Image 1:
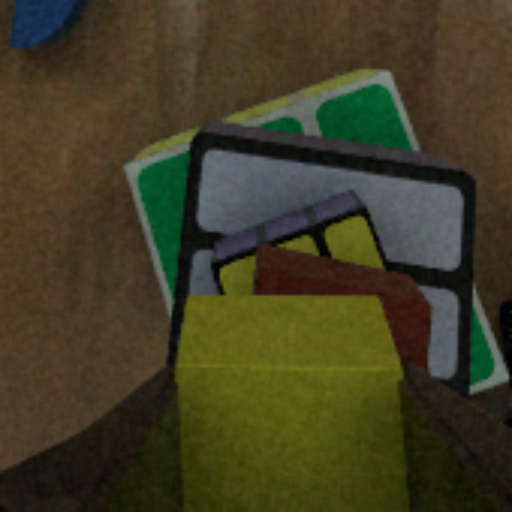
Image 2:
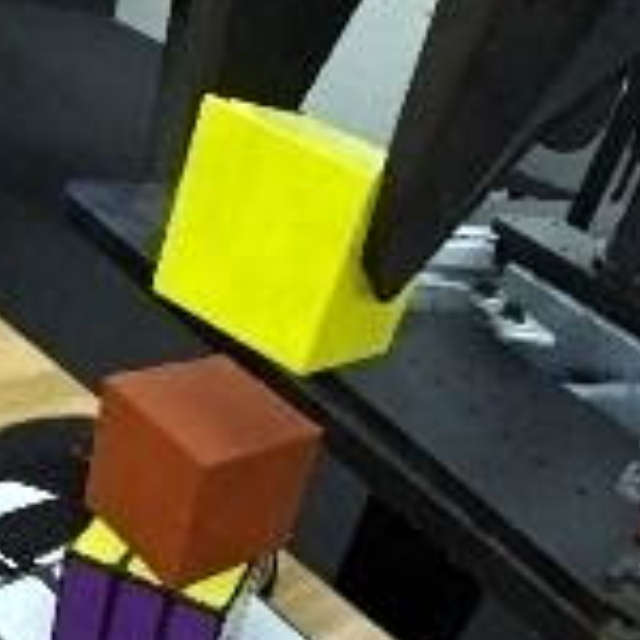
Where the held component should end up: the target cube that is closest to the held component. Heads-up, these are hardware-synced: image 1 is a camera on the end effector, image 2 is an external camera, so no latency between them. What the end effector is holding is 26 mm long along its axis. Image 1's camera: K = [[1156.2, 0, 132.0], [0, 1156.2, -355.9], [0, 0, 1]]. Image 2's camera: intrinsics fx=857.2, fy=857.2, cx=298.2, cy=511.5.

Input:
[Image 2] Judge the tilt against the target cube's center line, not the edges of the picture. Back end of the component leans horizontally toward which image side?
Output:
Right

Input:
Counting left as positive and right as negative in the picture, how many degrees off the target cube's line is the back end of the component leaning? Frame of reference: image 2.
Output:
-4°

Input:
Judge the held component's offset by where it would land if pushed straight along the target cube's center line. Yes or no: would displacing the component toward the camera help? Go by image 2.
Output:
No

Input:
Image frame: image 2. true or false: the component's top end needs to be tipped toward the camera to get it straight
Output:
true

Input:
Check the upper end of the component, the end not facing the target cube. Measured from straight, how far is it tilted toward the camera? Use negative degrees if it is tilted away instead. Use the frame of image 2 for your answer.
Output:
-6°

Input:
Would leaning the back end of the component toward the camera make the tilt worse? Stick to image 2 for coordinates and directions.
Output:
No

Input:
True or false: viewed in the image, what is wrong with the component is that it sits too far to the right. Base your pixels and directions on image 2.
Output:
True
